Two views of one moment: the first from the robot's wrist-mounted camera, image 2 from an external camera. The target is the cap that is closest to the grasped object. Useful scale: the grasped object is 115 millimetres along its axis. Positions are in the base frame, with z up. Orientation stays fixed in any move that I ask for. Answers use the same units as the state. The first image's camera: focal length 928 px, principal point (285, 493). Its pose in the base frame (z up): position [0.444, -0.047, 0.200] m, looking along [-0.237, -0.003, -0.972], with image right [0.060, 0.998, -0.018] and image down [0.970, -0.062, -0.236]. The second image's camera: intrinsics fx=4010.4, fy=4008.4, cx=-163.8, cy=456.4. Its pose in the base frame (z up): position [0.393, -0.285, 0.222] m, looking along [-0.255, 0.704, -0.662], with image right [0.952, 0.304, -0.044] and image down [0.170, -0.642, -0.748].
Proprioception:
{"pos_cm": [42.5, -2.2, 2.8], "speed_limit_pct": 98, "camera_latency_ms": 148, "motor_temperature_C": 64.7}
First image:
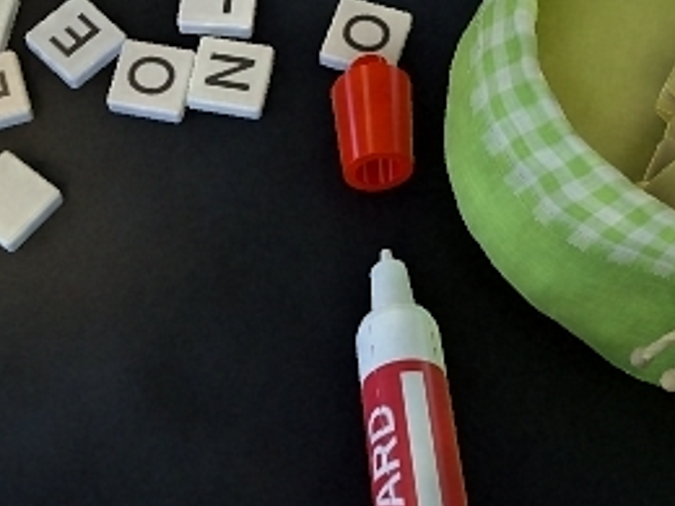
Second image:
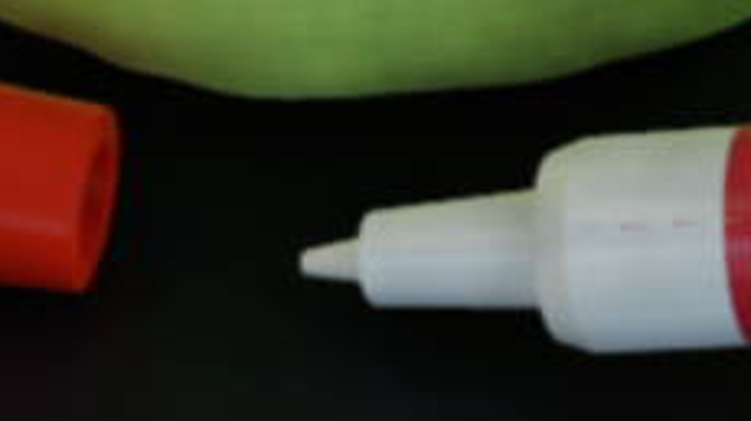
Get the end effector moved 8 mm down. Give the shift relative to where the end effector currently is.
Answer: [0.0, 0.0, -0.8]
